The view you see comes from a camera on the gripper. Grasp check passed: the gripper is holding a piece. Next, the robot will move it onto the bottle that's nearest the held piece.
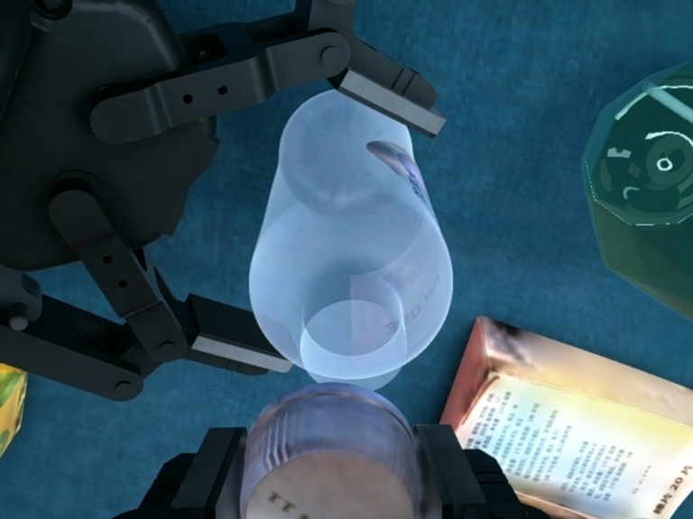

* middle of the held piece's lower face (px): [330, 451]
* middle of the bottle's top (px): [353, 348]
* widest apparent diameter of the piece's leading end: 168 px
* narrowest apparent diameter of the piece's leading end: 133 px
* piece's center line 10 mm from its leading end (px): [330, 487]
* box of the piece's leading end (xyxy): [246, 381, 413, 515]
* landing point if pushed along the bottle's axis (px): [329, 366]
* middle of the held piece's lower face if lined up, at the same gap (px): [359, 430]
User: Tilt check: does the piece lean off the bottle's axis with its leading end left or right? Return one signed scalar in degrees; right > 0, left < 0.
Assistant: 0
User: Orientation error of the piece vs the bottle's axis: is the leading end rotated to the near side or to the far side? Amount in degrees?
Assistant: near side, 4°
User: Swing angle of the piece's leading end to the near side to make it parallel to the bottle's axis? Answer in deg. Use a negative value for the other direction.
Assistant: -4
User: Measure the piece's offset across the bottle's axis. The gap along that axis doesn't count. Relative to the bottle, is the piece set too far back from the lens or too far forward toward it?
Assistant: Too far back from the lens, 4.6 mm.
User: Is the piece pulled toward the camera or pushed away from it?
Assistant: pushed
